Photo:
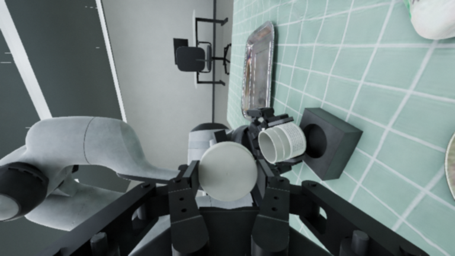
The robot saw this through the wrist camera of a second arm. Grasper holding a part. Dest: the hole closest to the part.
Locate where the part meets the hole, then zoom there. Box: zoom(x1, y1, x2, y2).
zoom(250, 100, 350, 200)
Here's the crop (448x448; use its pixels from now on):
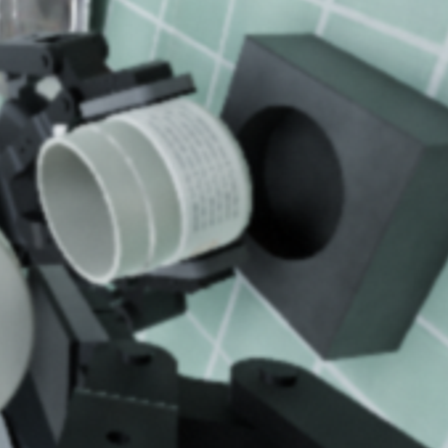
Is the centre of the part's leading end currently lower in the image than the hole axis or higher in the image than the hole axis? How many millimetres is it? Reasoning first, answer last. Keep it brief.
Leading end at (201, 168), hole at (280, 182)
Gap along the axis ≈ 29.6 mm
Pushed straight in, it lands at (280, 163)
Its miss has a component of 19.0 px toward the top of the picture
Scale that way ≈ 3.07 px/mm
Offset = 19.0 / 3.07 = 6.2 mm
Answer: Higher, 6.2 mm
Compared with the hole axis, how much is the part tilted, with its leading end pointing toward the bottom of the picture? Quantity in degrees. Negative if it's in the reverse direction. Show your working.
Leading end at (201, 168)
30 mm back along its center line: (120, 195)
If it were straight, that would be at (115, 174)
The difference has a component of 21.5 px toward the bottom of the picture
At about 3.25 px/mm, that's 21.5 / 3.25 = 6.6 mm
Its back end leans asin(6.6 / 30) = 13° that way, so its leading end points toward the top of the picture
Answer: -13
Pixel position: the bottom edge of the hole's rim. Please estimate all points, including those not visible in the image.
(290, 260)
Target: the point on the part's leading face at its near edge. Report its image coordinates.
(251, 163)
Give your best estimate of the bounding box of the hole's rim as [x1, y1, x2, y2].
[229, 105, 344, 260]
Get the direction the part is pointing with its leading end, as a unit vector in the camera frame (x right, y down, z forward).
[0.93, -0.26, 0.24]
